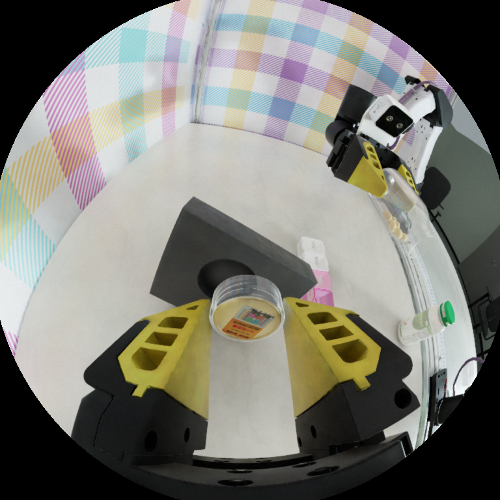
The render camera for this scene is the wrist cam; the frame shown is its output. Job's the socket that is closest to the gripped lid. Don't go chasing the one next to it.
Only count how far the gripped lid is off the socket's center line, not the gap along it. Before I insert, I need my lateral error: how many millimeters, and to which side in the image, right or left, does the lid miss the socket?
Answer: 12.9 mm, right

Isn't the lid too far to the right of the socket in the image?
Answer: Yes

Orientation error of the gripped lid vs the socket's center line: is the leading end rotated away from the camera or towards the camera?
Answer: Away

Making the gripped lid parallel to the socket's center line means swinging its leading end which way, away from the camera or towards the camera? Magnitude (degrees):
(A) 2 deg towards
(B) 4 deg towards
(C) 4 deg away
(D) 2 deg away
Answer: B

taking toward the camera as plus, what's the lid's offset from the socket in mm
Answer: +4.4 mm

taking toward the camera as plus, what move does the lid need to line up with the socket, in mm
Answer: -4.4 mm
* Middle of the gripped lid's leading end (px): [247, 301]
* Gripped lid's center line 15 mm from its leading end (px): [247, 322]
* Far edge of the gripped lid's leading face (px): [244, 322]
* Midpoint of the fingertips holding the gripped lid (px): [246, 305]
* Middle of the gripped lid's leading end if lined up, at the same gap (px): [224, 305]
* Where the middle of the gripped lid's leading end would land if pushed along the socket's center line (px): [246, 279]
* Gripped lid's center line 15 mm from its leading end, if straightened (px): [247, 323]
